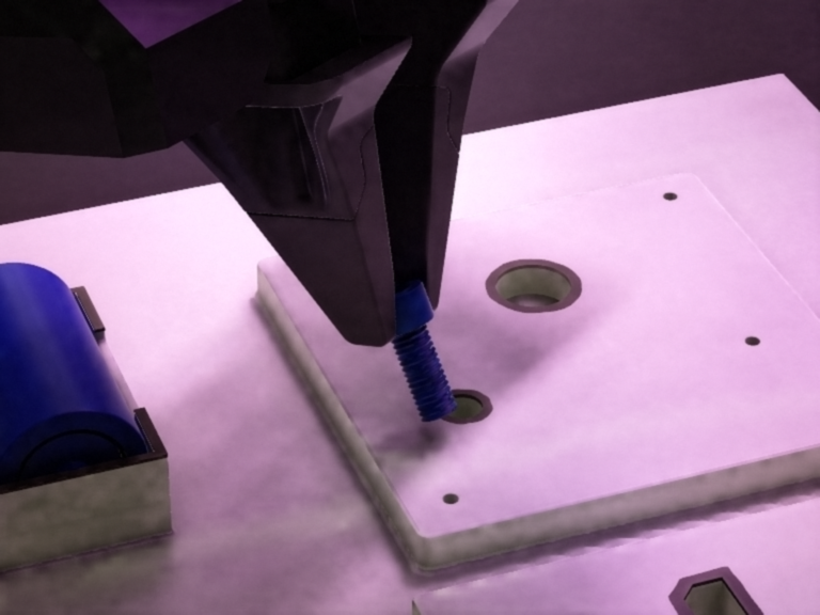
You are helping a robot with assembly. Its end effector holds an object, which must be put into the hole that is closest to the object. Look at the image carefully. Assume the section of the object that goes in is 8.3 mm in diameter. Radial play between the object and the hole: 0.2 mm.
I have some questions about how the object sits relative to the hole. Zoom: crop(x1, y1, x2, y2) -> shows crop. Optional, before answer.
crop(290, 210, 570, 490)
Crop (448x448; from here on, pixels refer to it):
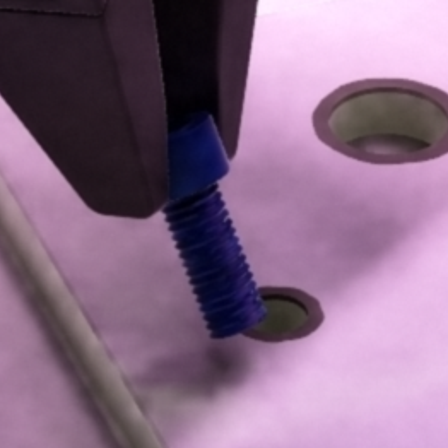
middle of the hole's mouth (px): (275, 313)
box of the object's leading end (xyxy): [209, 313, 268, 339]
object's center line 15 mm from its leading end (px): (198, 222)
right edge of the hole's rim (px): (308, 313)
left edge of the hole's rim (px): (241, 313)
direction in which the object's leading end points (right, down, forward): [0.35, 0.91, 0.21]
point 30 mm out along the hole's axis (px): (276, 127)
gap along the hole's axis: 4.6 mm
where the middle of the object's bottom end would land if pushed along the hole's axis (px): (238, 354)
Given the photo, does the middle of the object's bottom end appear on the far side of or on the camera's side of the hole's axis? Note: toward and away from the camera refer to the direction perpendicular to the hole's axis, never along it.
camera's side
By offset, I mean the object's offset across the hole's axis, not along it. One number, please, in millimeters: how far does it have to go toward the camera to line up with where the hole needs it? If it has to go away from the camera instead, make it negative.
-9.1 mm
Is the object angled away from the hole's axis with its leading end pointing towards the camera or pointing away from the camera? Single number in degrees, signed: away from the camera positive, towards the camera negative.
-21
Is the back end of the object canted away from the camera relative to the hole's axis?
yes
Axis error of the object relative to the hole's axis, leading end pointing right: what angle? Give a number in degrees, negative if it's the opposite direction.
+21
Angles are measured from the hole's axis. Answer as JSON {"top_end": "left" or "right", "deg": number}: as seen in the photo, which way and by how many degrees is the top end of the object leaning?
{"top_end": "left", "deg": 21}
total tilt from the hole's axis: 29 degrees
